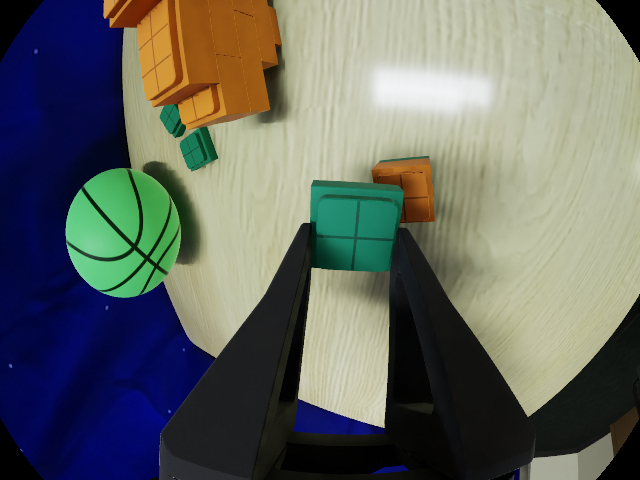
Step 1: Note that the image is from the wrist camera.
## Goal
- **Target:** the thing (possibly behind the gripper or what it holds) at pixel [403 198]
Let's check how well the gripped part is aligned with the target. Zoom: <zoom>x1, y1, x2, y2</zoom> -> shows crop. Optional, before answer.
<zoom>290, 100, 490, 300</zoom>
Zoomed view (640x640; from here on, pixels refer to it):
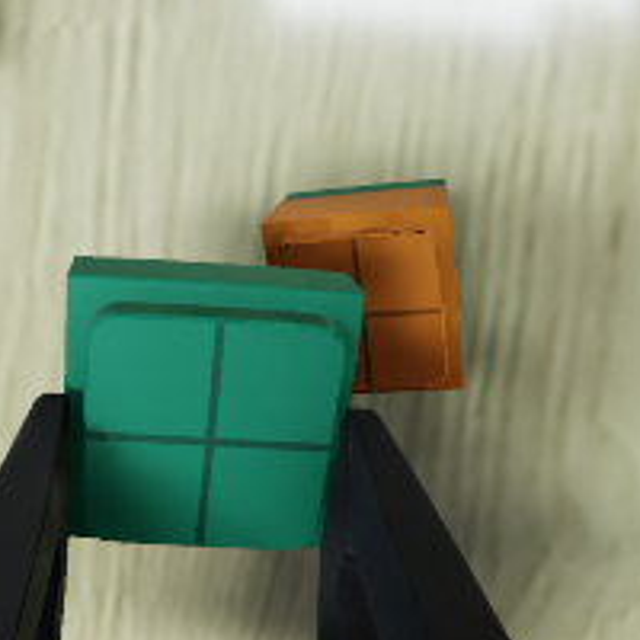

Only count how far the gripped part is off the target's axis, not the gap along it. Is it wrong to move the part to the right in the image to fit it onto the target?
No

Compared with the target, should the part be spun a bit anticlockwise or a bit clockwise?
anticlockwise

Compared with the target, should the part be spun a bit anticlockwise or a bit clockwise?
anticlockwise

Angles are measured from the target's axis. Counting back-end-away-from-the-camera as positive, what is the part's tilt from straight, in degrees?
-10 degrees

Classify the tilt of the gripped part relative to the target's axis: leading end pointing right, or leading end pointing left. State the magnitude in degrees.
left, 17°

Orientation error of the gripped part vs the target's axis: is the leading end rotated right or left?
left
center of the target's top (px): (362, 315)
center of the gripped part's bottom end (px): (202, 390)
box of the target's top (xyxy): [270, 228, 449, 394]
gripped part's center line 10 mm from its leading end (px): (207, 424)
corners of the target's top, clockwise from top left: (270, 242), (436, 228), (449, 388), (293, 394)
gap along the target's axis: 40.8 mm
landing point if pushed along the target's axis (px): (268, 291)
